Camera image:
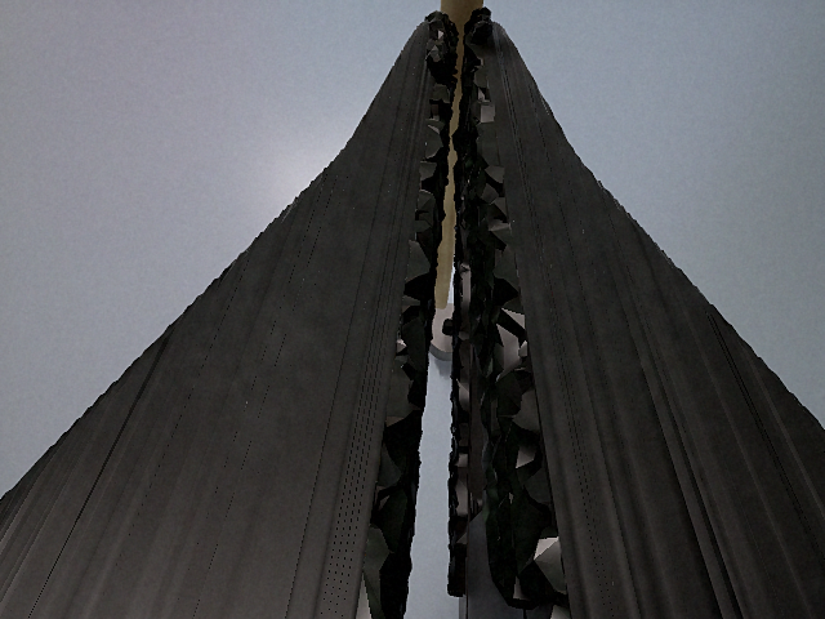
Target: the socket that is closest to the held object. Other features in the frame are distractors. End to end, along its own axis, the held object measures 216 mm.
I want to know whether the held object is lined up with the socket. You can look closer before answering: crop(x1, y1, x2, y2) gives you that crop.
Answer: crop(380, 240, 510, 370)
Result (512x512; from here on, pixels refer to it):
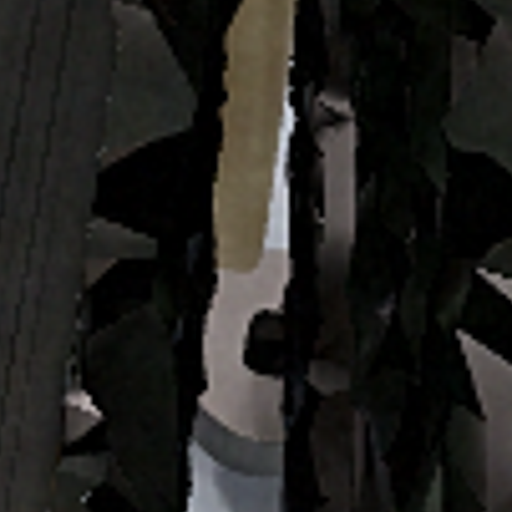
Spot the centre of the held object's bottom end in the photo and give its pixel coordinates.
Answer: x=231, y=238
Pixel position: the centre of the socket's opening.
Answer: x=278, y=345
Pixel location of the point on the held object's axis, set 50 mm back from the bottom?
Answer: x=240, y=115
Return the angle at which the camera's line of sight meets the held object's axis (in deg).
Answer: 12°
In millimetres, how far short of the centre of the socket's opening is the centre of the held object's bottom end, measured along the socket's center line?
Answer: Unclear from nearly end-on: probably 18 to 48 mm. A look from the side would help.
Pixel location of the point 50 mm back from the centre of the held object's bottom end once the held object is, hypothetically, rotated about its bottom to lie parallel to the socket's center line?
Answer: x=248, y=112
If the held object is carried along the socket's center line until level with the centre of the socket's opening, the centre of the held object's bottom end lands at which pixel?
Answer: x=222, y=307
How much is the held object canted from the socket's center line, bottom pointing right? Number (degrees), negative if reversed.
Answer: 1
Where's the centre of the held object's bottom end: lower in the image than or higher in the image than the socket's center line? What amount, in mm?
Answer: Higher, 4.6 mm
